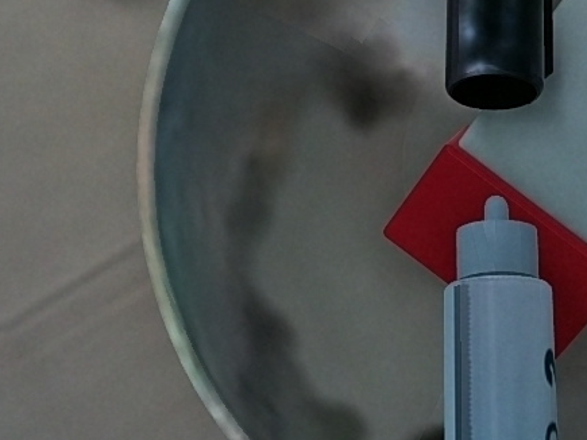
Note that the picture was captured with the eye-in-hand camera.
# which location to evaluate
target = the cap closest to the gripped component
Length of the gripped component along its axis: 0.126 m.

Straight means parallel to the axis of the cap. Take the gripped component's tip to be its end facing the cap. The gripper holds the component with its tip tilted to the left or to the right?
The tip is tilted to the left.
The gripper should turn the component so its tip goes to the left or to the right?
So the tip goes to the right.
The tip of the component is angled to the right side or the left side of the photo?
It is angled to the left side.
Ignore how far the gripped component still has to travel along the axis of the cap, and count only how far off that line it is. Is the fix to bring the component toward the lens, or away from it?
Away from the lens, 1.8 mm.
